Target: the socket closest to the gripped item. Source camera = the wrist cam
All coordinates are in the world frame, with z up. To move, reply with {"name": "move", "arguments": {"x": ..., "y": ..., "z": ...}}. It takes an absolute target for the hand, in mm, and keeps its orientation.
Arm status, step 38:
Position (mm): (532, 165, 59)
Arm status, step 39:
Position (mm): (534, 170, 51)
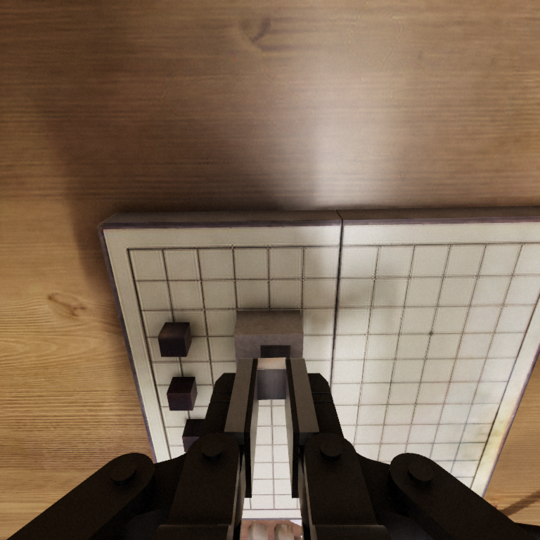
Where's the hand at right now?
(534, 170, 51)
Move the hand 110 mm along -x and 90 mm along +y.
{"name": "move", "arguments": {"x": 424, "y": 260, "z": 51}}
